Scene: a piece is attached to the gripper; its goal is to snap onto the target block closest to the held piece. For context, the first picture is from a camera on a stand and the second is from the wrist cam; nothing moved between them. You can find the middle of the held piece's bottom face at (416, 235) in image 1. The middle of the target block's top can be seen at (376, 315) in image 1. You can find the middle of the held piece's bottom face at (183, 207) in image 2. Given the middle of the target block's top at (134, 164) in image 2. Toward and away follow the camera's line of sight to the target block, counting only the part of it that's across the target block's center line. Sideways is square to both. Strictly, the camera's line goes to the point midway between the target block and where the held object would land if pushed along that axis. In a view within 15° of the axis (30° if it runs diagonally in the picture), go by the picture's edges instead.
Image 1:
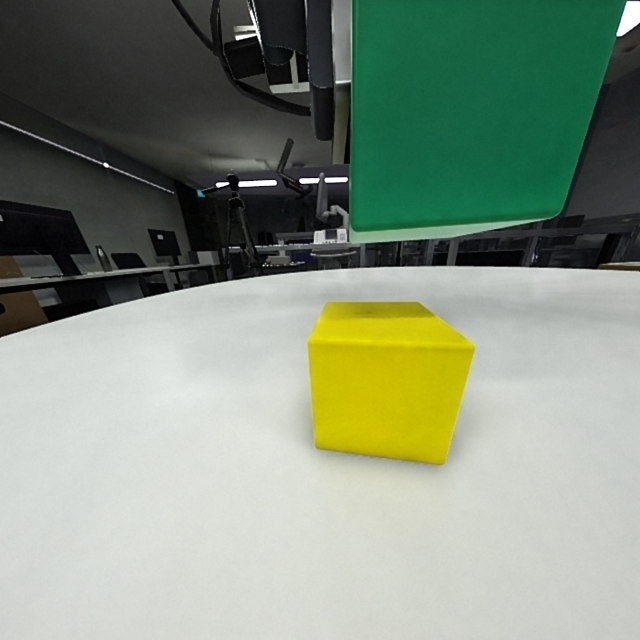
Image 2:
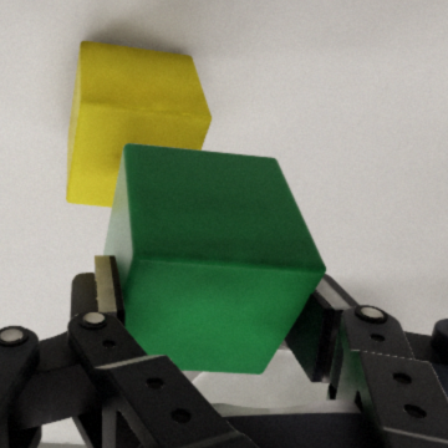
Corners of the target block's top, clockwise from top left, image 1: (325, 301), (419, 300), (480, 344), (305, 339)
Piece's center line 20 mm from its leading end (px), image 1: (422, 172)
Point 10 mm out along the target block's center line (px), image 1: (377, 291)
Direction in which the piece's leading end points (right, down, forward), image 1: [0.05, 0.95, 0.31]
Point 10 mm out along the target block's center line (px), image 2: (136, 180)
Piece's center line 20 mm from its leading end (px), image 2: (192, 248)
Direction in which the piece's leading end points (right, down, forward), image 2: [-0.03, -0.69, 0.73]
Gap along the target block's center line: 30.1 mm
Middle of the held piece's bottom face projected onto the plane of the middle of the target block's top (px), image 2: (172, 155)
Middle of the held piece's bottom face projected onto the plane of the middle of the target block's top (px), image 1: (407, 311)
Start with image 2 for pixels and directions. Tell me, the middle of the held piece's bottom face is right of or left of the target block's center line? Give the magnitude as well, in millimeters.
14.9 mm right
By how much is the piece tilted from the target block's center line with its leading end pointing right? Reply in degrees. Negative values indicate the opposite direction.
0
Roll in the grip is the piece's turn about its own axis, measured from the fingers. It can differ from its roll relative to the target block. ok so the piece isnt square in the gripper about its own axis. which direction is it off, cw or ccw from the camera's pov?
cw
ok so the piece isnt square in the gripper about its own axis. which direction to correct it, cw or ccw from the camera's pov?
ccw
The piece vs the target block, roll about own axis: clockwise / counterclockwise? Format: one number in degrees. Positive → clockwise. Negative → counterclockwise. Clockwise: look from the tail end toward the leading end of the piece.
-1
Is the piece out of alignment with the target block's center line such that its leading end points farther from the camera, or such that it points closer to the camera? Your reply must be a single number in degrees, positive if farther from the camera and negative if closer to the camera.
+1
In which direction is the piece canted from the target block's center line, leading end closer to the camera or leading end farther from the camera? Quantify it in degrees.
1 deg farther
